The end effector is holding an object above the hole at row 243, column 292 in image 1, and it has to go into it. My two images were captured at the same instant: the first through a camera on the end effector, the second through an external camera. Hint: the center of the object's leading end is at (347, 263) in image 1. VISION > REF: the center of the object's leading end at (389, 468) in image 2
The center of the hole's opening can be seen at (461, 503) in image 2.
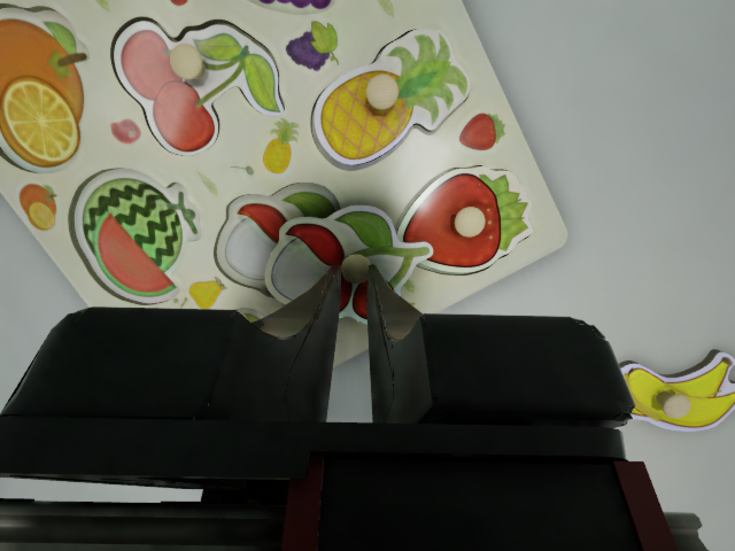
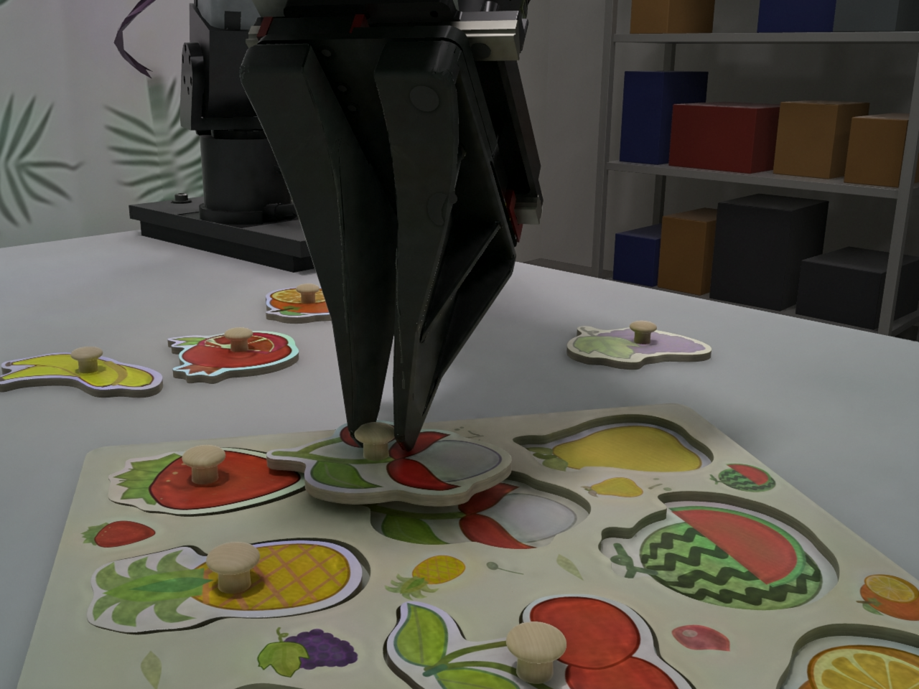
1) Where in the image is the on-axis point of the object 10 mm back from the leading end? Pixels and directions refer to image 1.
(346, 267)
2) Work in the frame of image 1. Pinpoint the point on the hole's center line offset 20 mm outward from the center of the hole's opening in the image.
(281, 249)
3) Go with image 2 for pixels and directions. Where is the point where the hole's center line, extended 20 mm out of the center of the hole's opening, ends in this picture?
(462, 442)
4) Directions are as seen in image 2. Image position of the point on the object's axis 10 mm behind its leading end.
(388, 439)
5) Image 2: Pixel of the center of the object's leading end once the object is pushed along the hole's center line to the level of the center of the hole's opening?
(389, 480)
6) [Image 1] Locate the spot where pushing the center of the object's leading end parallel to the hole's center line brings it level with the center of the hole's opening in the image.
(348, 262)
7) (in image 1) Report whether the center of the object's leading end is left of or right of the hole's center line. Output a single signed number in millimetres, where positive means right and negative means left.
26.4
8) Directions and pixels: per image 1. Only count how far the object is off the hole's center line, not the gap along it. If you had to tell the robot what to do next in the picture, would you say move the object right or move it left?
I'd say move it left.
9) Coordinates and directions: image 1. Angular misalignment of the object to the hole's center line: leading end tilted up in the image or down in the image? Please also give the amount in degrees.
1° down
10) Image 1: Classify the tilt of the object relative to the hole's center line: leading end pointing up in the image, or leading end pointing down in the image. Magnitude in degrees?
1° down
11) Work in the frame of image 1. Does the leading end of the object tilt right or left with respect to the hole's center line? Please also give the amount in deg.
1° left
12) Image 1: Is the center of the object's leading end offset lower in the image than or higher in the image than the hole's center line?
Lower
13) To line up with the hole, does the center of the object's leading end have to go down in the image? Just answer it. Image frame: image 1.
No
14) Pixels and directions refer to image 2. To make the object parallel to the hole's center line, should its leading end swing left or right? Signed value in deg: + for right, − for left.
-1
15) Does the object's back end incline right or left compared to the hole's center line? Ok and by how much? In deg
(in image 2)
1° left
